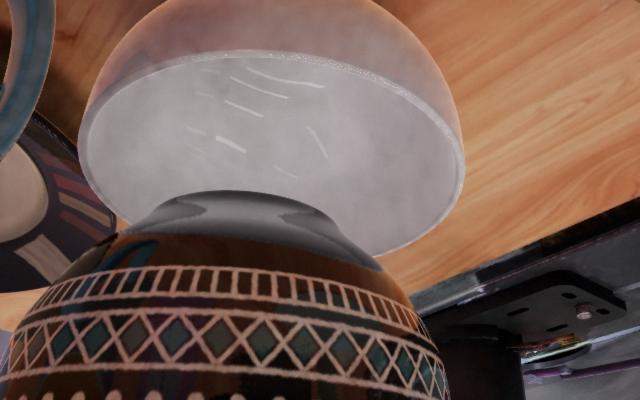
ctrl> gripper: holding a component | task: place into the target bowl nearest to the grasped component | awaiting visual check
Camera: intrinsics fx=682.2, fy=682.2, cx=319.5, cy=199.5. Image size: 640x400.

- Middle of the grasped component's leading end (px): (245,230)
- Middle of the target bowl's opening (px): (272,186)
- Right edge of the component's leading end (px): (341,238)
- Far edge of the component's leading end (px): (243,263)
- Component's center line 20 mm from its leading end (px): (239,299)
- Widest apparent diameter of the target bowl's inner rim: 371 px
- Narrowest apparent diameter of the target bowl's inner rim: 206 px
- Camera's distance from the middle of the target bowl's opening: 21.3 cm
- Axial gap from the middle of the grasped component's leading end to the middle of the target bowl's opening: 21.9 mm
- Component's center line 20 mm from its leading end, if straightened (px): (238,296)
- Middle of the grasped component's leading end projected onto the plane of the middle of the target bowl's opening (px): (252,166)

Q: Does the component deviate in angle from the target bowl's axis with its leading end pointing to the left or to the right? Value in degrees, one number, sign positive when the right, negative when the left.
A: -0.7

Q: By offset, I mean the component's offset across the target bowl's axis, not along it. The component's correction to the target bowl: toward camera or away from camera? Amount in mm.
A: Away from camera, 9.5 mm.

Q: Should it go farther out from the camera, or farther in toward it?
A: Farther out from the camera, 9.5 mm.

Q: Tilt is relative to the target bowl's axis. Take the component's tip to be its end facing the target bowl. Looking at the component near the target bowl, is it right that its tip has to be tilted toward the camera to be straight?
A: No

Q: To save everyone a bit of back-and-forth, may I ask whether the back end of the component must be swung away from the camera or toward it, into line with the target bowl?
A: Toward
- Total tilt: 6.3 degrees
